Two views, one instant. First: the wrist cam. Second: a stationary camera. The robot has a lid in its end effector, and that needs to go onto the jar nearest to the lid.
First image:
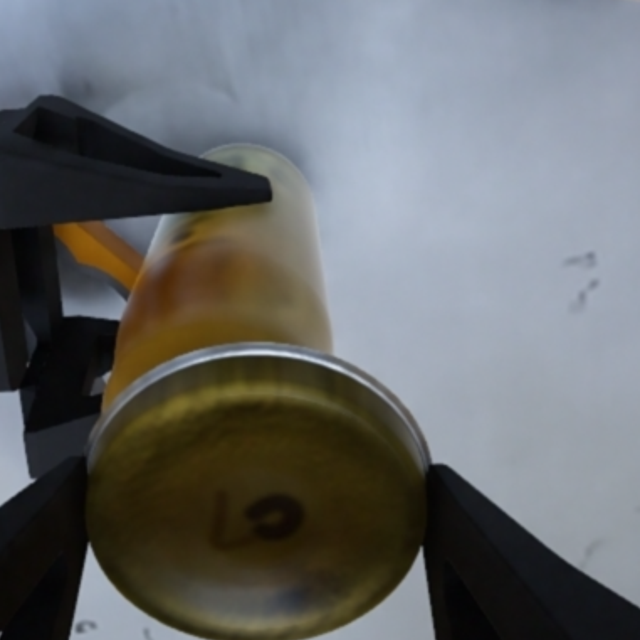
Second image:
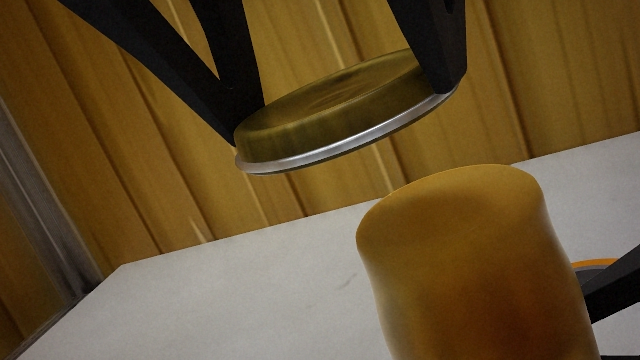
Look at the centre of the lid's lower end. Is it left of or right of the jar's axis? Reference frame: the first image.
Right
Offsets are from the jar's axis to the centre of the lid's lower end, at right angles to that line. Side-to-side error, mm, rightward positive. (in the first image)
8.8 mm
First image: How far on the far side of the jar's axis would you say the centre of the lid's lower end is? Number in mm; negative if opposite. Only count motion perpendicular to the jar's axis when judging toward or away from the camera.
-15.4
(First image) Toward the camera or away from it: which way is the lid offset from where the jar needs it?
Toward
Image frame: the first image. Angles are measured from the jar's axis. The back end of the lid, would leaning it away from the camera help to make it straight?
Yes
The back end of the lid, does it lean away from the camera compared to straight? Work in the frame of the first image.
No
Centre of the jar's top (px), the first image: (215, 435)
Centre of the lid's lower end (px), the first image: (257, 487)
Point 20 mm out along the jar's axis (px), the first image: (207, 503)
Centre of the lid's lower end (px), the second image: (347, 122)
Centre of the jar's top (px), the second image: (439, 199)
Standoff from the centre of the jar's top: 30.8 mm
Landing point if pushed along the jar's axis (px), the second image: (388, 230)
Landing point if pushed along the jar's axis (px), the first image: (261, 380)
